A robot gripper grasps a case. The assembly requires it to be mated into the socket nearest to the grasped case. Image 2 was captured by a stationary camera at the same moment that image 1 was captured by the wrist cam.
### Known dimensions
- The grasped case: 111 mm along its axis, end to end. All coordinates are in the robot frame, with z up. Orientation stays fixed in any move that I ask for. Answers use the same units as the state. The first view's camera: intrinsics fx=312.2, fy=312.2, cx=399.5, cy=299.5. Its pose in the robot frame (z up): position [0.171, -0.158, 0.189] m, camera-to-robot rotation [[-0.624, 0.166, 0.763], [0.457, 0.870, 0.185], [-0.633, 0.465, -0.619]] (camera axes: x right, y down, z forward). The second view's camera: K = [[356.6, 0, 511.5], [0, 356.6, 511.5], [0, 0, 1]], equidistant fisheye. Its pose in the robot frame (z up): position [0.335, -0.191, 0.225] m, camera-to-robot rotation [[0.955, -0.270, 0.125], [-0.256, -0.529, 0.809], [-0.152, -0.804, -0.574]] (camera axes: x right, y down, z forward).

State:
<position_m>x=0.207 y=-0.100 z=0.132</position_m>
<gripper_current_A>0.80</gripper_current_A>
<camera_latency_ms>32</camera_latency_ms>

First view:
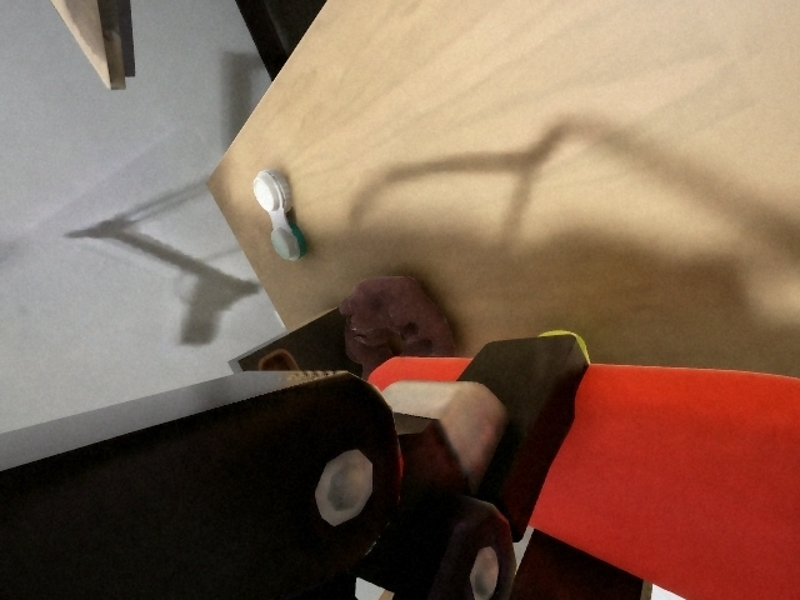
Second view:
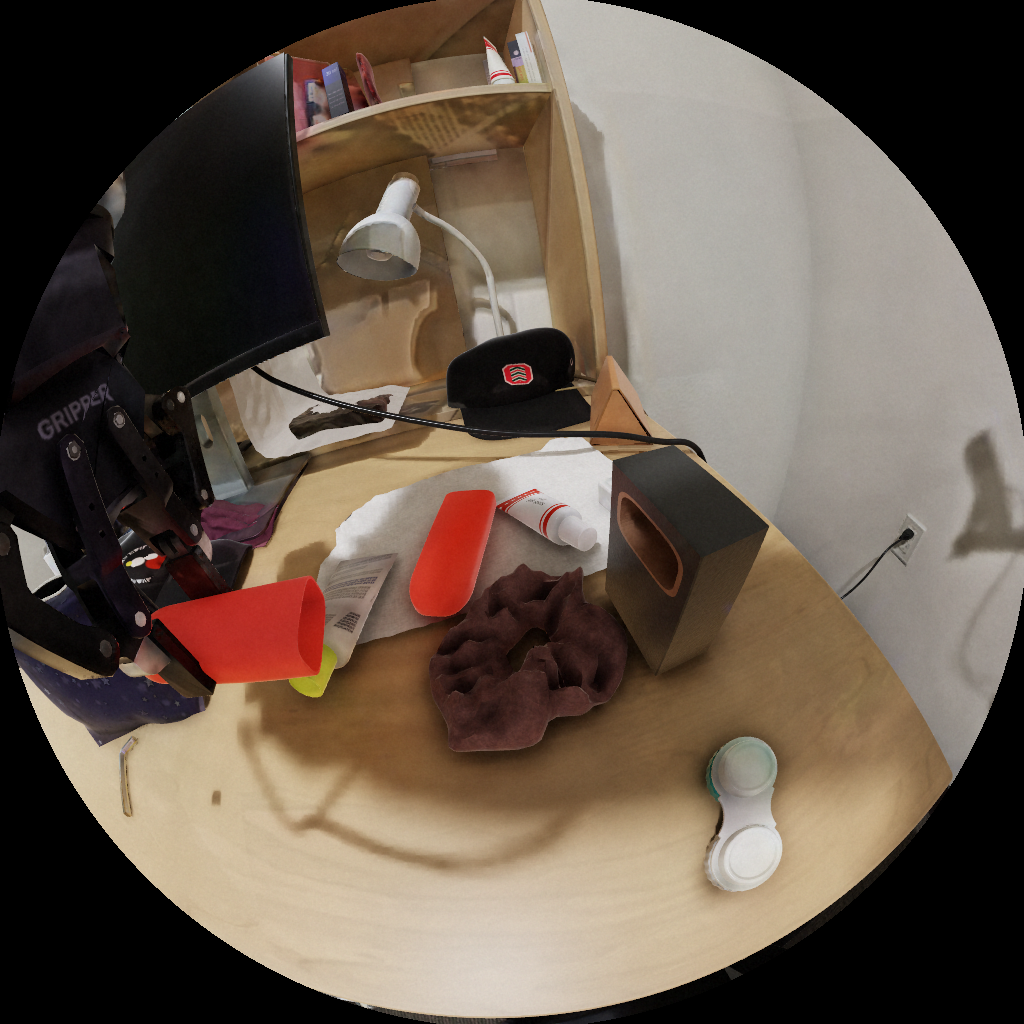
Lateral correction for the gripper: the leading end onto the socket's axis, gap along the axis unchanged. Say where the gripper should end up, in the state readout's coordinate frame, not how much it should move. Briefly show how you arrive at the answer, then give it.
Now at x=0.207 y=-0.100 z=0.132
Move by x=0.000 y=-0.003 z=-0.005
x: 0.207 + 0.000 = 0.207
y: -0.100 - 0.003 = -0.103
z: 0.132 - 0.005 = 0.127
Answer: x=0.207 y=-0.103 z=0.127
